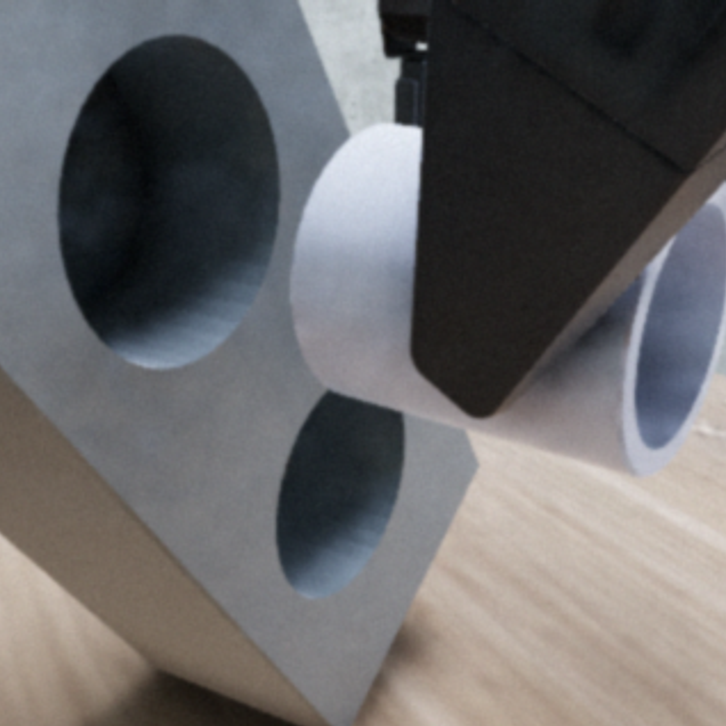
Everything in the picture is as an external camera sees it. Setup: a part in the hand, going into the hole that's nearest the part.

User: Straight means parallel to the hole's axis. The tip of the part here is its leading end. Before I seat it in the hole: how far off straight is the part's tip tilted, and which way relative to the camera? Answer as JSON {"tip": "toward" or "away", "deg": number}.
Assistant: {"tip": "away", "deg": 3.1}
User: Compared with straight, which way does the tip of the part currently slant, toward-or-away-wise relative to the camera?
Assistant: Away from the camera
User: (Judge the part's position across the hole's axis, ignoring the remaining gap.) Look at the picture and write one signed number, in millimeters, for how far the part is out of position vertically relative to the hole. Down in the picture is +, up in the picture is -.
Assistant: +2.4 mm
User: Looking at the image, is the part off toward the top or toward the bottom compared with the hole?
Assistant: It's off toward the bottom of the image.
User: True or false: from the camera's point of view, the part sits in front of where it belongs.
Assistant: False
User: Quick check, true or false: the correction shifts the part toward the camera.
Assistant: True
